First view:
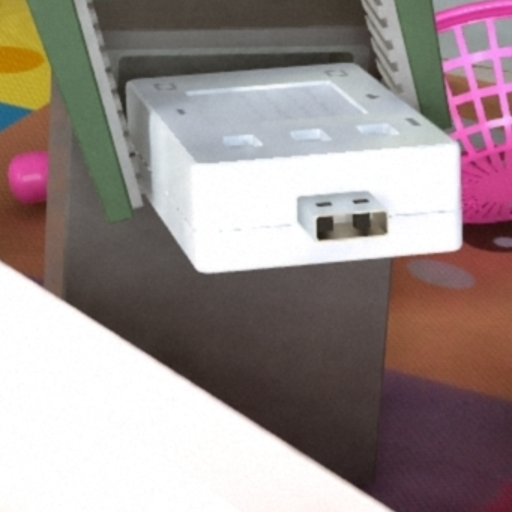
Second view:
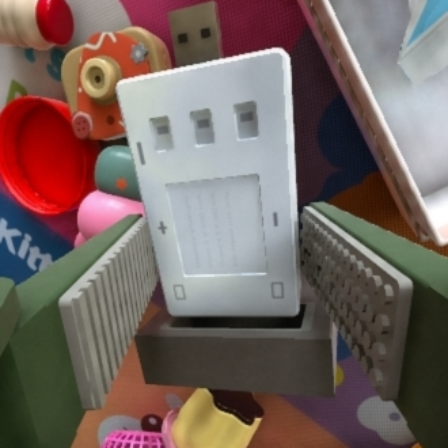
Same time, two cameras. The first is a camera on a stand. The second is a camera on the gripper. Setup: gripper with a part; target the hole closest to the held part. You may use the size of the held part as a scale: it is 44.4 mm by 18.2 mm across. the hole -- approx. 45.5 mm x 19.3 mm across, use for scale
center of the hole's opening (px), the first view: [234, 102]
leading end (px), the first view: [242, 117]
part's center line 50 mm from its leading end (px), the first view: [300, 177]
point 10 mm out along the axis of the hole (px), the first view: [247, 119]
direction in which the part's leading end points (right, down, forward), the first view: [-0.17, -0.20, 0.96]
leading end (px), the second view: [235, 303]
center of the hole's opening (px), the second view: [237, 315]
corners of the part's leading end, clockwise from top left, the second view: [184, 292], [300, 289], [299, 318], [168, 317]
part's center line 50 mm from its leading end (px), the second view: [214, 156]
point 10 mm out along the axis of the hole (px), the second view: [233, 289]
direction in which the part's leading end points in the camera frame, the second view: [0.16, 0.88, 0.45]
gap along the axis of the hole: 3.9 mm
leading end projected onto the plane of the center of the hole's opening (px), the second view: [236, 313]
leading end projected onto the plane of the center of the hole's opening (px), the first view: [237, 110]
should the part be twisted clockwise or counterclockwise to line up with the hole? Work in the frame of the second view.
clockwise
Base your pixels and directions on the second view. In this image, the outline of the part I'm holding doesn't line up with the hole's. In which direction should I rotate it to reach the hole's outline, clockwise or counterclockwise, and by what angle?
Clockwise, 4.0°.
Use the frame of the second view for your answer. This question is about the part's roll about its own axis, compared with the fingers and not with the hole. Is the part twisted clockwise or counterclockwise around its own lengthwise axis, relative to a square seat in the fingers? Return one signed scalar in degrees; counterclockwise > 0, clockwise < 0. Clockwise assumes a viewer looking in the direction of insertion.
-12.6
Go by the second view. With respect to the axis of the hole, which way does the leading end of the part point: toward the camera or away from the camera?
away
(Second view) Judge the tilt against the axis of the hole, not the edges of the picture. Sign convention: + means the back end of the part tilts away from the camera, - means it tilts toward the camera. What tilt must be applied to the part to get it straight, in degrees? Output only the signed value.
+7.7
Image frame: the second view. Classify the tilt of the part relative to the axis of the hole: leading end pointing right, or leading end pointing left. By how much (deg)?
left, 0.3°
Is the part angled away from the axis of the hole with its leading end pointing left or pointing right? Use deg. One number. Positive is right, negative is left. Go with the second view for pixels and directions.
-0.3
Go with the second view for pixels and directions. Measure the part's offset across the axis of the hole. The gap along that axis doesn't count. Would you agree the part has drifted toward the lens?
No
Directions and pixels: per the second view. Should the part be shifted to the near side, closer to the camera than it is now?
Yes
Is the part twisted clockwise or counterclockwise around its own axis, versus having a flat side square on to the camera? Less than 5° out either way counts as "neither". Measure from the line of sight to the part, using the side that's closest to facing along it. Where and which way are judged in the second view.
clockwise
